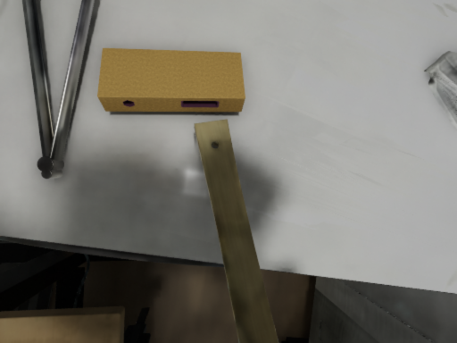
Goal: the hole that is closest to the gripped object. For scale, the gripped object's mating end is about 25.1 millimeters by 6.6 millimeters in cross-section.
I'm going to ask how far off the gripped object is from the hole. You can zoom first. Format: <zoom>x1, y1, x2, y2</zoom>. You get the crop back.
<zoom>110, 30, 310, 230</zoom>
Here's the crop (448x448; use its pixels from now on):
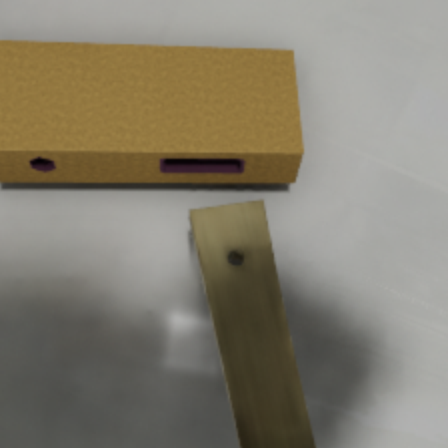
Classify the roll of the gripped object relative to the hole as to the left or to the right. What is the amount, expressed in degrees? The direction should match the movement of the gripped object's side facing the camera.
Right, 1°
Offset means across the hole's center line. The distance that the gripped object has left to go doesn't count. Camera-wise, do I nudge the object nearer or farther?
farther
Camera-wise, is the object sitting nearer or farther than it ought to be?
nearer
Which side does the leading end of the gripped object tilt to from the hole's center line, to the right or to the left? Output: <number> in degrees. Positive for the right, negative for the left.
-8
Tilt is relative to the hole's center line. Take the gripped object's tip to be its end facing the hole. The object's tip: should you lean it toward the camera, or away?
toward
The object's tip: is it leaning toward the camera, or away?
away
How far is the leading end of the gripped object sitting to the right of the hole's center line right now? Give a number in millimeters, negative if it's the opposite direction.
+7
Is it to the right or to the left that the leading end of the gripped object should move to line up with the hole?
Left
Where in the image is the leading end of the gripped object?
(226, 207)
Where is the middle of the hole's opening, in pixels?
(202, 166)
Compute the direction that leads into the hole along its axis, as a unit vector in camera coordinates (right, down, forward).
[-0.07, -0.94, 0.34]
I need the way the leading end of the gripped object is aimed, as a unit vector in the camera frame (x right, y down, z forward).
[-0.21, -0.90, 0.39]
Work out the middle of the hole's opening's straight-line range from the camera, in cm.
22.1 cm
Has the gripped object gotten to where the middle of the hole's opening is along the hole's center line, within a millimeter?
No
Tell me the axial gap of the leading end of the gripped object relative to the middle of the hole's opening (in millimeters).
19 mm
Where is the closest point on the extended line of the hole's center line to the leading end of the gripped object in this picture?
(204, 214)
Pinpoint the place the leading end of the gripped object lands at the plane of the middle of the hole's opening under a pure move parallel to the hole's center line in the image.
(223, 158)
